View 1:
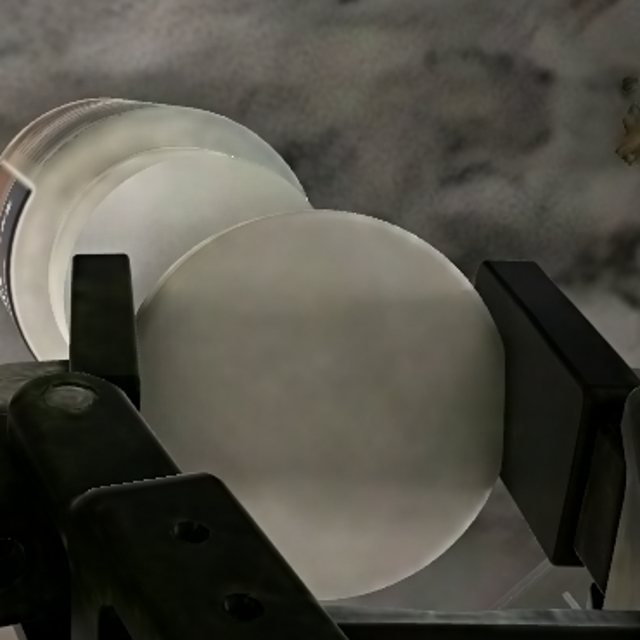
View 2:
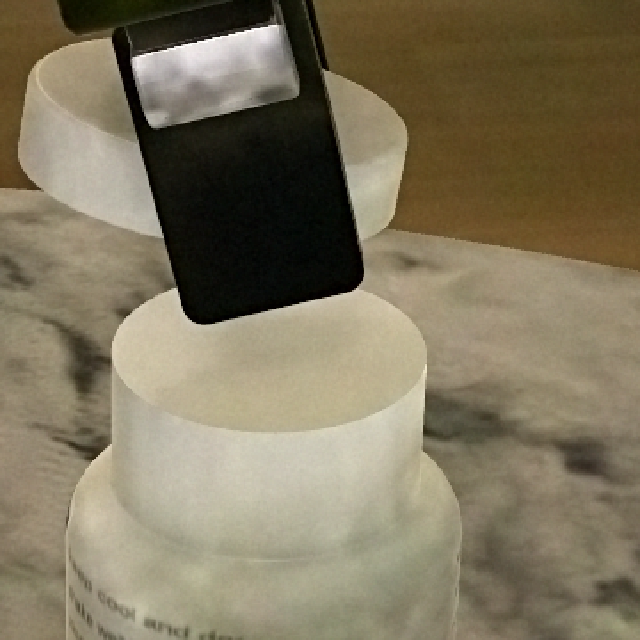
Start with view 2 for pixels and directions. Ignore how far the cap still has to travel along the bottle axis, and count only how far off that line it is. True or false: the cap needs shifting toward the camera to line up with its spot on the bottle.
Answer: False
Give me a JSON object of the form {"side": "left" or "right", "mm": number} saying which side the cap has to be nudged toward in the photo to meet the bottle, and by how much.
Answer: {"side": "right", "mm": 8.2}
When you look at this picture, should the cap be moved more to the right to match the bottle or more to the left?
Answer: right
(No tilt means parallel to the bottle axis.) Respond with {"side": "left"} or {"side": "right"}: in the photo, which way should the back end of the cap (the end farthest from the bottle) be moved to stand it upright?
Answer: {"side": "left"}
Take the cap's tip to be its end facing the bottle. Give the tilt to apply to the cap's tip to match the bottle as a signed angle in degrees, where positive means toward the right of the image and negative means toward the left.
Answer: +8°
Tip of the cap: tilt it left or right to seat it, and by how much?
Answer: Right by 8°
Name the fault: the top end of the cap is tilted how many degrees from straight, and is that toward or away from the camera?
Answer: 7 degrees away from the camera
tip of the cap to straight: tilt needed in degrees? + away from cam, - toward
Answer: +7°
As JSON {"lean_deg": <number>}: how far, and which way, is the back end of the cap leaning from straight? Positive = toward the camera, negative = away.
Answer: {"lean_deg": -7}
